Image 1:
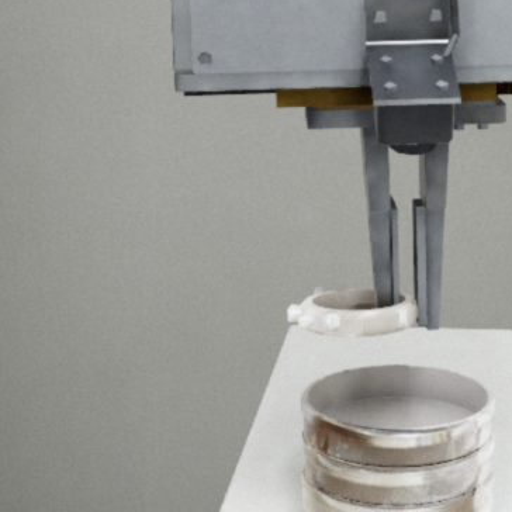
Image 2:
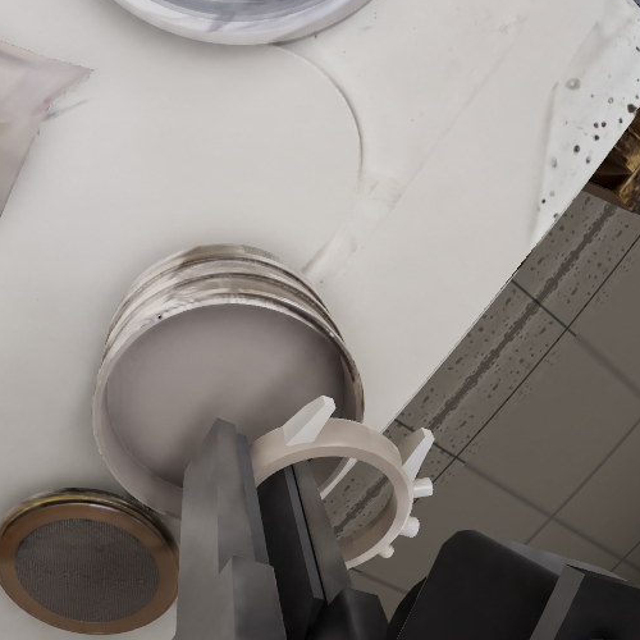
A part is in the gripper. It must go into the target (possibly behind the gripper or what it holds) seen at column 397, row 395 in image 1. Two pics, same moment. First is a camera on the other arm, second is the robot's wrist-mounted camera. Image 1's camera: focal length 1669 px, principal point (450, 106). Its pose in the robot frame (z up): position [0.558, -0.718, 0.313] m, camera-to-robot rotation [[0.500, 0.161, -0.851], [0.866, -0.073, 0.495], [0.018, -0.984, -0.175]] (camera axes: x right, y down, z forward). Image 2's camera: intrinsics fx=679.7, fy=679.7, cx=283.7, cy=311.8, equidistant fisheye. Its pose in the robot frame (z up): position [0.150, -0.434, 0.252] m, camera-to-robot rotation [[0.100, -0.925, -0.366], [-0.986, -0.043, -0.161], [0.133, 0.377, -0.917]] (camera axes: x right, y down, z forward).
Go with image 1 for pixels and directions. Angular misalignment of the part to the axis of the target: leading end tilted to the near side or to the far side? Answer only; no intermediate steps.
near side
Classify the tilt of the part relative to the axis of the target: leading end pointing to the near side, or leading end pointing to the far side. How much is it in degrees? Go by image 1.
4° to the near side
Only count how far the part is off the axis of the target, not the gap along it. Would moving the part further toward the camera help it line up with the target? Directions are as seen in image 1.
No
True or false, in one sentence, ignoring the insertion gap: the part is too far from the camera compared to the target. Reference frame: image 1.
False, it is not too far from the camera.
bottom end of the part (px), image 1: (359, 324)
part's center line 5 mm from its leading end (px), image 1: (358, 310)
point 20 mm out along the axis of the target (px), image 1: (398, 341)
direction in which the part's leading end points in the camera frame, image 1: [0.02, 0.99, 0.10]
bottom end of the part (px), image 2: (314, 488)
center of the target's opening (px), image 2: (229, 423)
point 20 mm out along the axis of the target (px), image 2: (235, 469)
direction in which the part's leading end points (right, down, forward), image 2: [-0.11, -0.45, 0.88]
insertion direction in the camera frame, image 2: [-0.13, -0.38, 0.92]
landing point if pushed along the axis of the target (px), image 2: (294, 419)
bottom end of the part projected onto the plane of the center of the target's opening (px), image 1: (358, 404)
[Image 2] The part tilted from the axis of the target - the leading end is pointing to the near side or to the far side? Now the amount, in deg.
5° to the near side
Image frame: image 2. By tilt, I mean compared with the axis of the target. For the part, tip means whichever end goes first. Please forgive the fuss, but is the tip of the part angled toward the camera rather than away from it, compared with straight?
Yes
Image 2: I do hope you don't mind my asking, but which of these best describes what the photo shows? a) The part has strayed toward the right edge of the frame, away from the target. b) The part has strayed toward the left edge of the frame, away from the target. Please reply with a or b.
a
